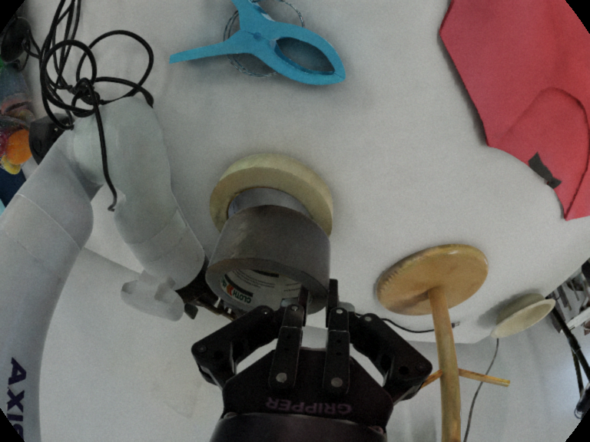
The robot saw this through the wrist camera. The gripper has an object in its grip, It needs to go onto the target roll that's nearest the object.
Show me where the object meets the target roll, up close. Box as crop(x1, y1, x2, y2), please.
crop(190, 80, 430, 320)
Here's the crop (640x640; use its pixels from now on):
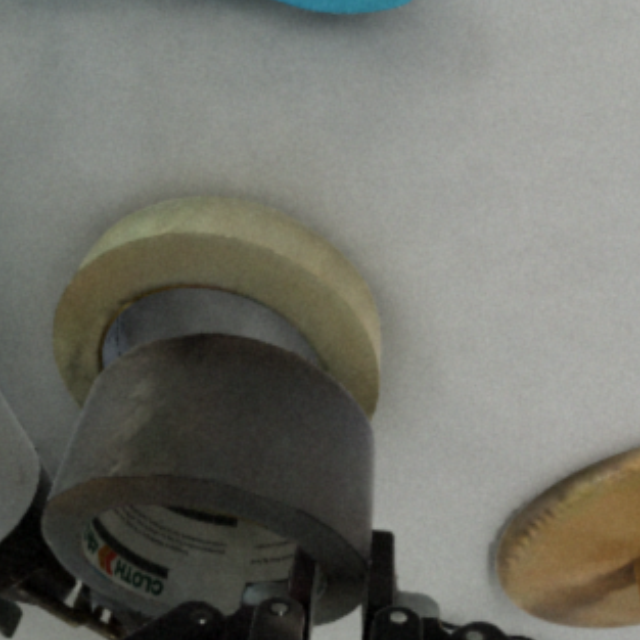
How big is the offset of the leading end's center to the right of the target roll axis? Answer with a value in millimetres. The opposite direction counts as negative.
11.9
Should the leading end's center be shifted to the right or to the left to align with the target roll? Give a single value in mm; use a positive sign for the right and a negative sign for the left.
-11.9
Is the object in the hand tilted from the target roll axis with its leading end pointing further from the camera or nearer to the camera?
Nearer
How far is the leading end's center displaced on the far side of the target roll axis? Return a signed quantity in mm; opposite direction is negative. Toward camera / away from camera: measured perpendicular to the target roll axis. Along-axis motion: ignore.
14.1
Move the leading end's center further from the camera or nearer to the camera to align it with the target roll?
Nearer
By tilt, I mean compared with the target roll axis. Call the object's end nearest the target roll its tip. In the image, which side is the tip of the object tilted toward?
Left
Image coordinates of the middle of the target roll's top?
[209, 381]
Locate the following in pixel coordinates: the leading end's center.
[228, 441]
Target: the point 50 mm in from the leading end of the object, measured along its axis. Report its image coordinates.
[201, 570]
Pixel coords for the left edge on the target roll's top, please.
[50, 335]
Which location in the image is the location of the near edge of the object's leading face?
[261, 339]
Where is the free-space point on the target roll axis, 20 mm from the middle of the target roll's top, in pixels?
[196, 424]
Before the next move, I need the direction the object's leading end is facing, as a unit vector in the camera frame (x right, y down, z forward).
[0.12, -0.72, 0.68]
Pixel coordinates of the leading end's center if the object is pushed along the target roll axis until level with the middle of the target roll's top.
[234, 417]
